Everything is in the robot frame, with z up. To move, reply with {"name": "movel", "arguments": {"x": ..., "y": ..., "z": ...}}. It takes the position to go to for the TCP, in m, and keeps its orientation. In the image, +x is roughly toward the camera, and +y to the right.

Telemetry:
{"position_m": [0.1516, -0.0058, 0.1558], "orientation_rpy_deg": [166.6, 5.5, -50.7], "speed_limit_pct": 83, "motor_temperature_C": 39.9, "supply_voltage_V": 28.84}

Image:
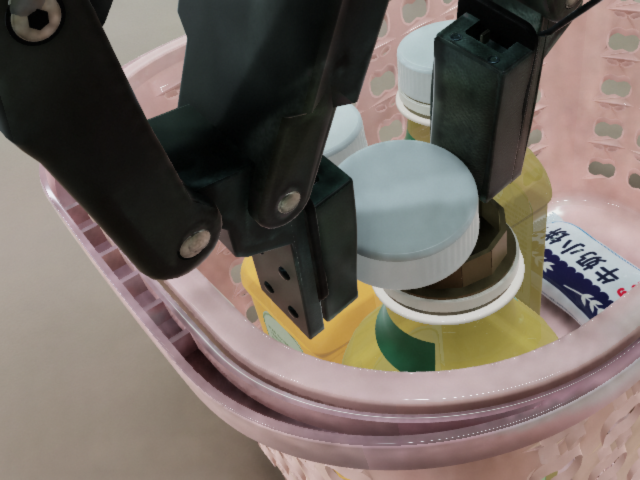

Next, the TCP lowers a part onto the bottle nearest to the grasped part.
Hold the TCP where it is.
{"name": "movel", "arguments": {"x": 0.1516, "y": -0.0058, "z": 0.1558}}
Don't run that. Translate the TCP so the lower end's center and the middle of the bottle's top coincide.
{"name": "movel", "arguments": {"x": 0.1471, "y": 0.0047, "z": 0.1516}}
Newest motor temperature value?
39.9 C
